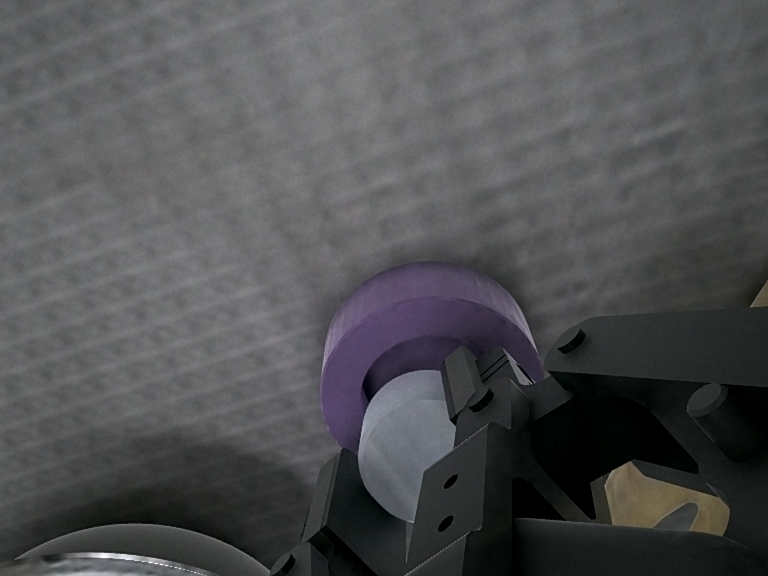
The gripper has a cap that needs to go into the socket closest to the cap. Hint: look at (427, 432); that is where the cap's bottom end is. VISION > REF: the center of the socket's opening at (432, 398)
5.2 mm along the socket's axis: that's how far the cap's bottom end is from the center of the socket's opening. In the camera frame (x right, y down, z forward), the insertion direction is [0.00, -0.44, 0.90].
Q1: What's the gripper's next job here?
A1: Tilt the cap's tail end 14 deg further from the camera, pivoting on its leading end. Shift the cap 2 mm to the right and 6 mm nearer to the camera. Then push it straight in.
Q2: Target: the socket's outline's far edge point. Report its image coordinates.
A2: (438, 456)
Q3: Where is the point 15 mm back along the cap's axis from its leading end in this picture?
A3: (429, 459)
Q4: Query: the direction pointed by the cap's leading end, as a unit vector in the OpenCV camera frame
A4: [0.04, -0.20, 0.98]
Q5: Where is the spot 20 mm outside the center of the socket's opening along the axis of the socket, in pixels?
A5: (438, 450)
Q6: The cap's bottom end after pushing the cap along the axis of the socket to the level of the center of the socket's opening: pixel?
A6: (426, 419)
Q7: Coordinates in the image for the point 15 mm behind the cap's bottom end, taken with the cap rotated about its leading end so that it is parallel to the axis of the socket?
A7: (431, 473)
